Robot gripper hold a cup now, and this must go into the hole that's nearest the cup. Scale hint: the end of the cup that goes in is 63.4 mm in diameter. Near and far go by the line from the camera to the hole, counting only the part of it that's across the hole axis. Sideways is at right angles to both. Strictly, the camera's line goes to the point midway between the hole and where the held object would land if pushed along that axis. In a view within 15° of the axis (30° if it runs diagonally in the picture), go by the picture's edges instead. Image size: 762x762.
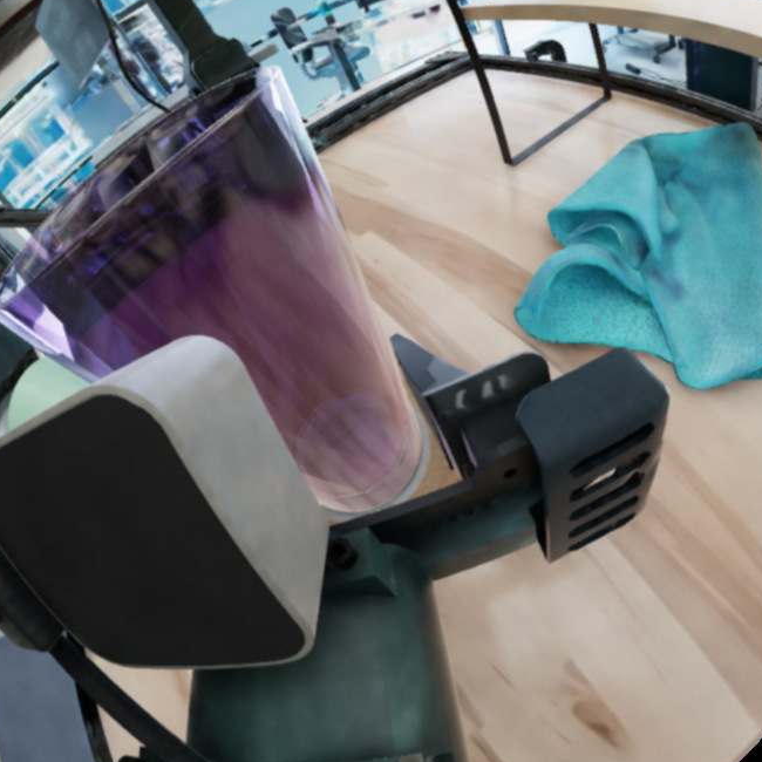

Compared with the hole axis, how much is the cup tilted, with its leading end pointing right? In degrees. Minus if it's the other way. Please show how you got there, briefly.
Leading end at x=359, y=451
50 mm back along its center line: x=312, y=400
If it were straight, that would be at x=313, y=400
The difference has a component of 0.1 px left
At about 2.59 px/mm, that's 0.1 / 2.59 = 0.0 mm
Its tail end leans asin(0.0 / 50) = 0° that way
Final answer: 0
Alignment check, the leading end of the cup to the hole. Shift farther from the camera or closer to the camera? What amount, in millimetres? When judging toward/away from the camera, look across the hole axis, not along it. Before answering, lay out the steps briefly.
Leading end at x=359, y=451, hole at x=359, y=453
Gap along the axis ≈ 7.2 mm
Pushed straight in, it lands at x=364, y=456
Its miss has a component of 5.7 px closer to the camera
Scale that way ≈ 1.71 px/mm
Offset = 5.7 / 1.71 = 3.3 mm
Final answer: 3.3 mm farther
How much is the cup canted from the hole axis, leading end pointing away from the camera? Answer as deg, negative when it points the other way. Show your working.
Leading end at x=359, y=451
50 mm back along its center line: x=312, y=400
If it were straight, that would be at x=313, y=400
The difference has a component of 0.6 px farther from the camera
At about 1.94 px/mm, that's 0.6 / 1.94 = 0.3 mm
Its tail end leans asin(0.3 / 50) = 0° that way
Final answer: 0
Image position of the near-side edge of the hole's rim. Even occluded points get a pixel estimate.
x=399, y=496
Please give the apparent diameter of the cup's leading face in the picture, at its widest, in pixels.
128
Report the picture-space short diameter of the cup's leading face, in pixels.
107
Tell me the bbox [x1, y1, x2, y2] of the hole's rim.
[302, 398, 421, 515]
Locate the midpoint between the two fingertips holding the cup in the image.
x=312, y=381
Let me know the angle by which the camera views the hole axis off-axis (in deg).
31
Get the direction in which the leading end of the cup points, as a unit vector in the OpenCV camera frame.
[0.42, 0.59, 0.68]
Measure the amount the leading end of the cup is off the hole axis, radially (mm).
3.5
